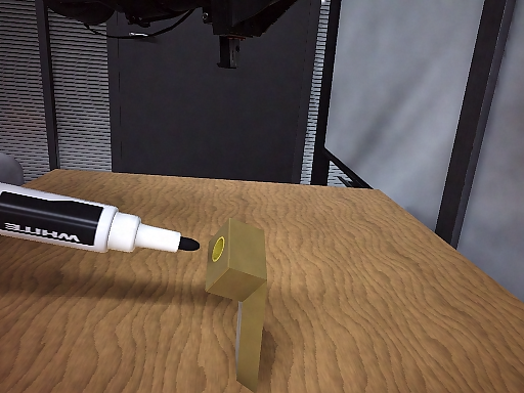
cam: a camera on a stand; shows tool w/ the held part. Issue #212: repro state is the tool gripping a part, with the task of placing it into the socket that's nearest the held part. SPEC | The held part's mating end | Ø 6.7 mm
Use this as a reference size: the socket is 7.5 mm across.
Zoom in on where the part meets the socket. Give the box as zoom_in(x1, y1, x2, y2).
zoom_in(120, 160, 260, 300)
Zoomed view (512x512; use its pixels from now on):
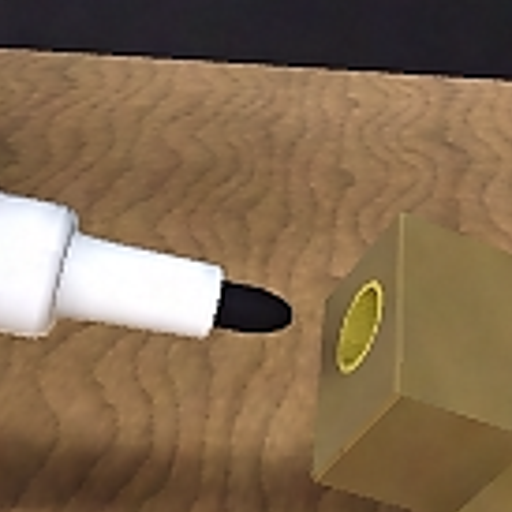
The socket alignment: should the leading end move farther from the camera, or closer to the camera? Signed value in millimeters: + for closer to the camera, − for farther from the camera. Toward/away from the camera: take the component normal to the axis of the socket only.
-2.5
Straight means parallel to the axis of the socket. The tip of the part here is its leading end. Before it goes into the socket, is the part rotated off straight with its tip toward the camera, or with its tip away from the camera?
It's rotated with its tip toward the camera.
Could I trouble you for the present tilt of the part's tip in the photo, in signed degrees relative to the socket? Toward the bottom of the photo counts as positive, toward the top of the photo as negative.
-8°
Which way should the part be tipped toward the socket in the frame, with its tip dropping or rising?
dropping
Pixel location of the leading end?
[292, 317]
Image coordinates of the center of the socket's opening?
[359, 326]
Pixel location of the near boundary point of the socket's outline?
[373, 330]
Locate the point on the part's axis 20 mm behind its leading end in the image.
[64, 274]
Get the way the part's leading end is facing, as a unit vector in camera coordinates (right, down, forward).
[0.95, 0.22, 0.23]
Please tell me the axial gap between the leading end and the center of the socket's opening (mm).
7.2 mm
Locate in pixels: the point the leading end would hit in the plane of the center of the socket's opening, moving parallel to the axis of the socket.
[364, 341]
